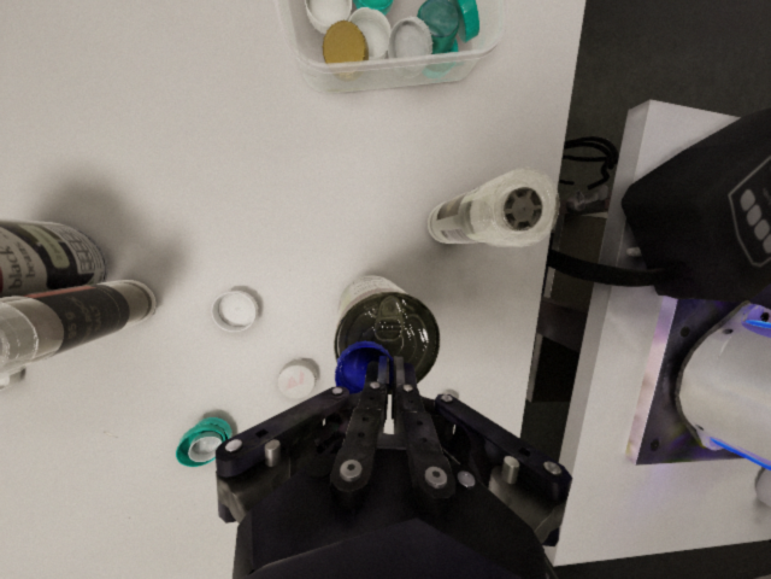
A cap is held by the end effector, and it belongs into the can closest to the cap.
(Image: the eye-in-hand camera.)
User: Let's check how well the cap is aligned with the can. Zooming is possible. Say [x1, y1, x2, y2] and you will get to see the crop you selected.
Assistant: [250, 210, 510, 470]
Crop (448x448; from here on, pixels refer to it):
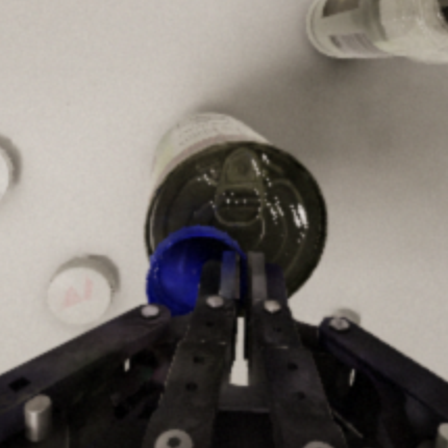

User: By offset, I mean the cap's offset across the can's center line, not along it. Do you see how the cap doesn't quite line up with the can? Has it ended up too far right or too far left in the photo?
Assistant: It's ended up too far left.

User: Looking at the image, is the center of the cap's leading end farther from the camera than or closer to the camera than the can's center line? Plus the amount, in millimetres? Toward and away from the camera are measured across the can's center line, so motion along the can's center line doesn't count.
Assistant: 9.3 mm farther

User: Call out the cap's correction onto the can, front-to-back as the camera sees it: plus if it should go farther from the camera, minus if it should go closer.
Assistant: -9.3 mm

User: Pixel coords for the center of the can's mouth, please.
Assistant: (238, 231)

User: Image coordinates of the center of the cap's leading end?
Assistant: (197, 270)

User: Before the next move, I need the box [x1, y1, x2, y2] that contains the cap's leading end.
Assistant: [147, 224, 244, 316]

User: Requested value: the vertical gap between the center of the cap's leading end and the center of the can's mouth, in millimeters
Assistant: 1.6

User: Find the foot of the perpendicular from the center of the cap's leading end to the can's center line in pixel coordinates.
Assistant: (239, 233)

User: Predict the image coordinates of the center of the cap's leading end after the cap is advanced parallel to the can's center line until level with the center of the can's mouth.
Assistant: (196, 269)
